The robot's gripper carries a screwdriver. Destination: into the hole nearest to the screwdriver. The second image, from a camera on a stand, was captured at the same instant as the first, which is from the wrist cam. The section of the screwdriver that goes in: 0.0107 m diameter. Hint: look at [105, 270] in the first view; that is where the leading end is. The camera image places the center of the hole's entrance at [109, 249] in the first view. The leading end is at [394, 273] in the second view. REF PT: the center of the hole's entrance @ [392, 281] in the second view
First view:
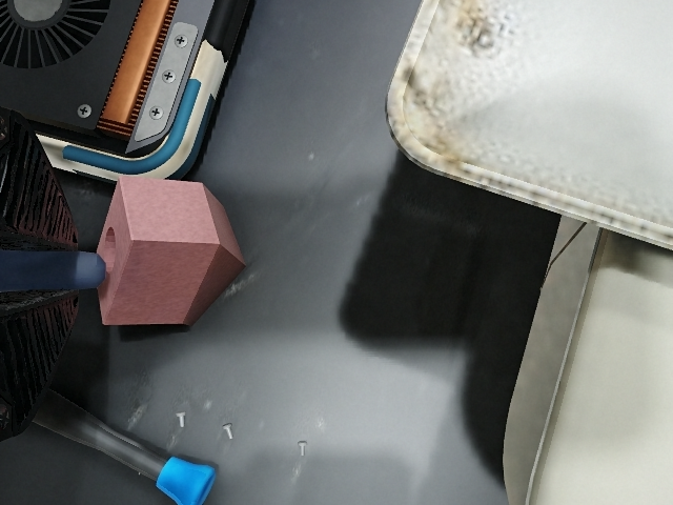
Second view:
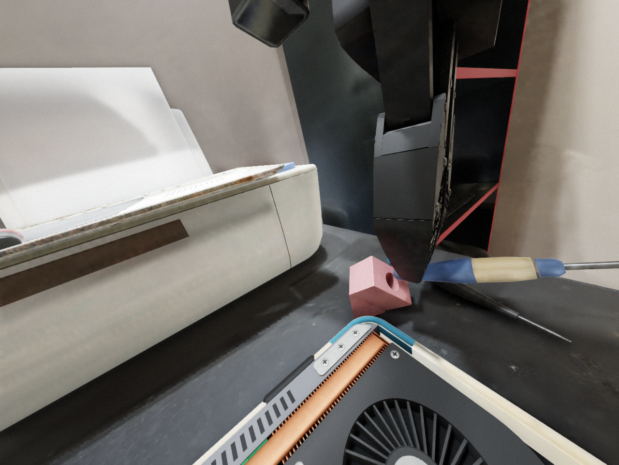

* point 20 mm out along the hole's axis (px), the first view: [32, 247]
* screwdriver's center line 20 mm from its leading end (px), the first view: [27, 270]
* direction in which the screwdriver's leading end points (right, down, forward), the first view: [0.98, 0.01, 0.22]
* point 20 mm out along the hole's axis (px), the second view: [418, 271]
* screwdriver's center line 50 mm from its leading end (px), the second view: [489, 269]
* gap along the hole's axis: 1.6 mm
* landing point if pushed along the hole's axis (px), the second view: [392, 274]
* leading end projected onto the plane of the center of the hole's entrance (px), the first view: [111, 270]
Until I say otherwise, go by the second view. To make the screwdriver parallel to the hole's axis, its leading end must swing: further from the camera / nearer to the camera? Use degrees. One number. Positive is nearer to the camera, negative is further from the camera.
-7
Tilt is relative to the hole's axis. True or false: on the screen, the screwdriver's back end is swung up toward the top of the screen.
False
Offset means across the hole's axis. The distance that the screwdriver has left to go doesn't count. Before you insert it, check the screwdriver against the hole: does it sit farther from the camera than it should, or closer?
Farther
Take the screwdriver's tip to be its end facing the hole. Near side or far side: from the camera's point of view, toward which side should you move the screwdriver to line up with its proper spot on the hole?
Near side
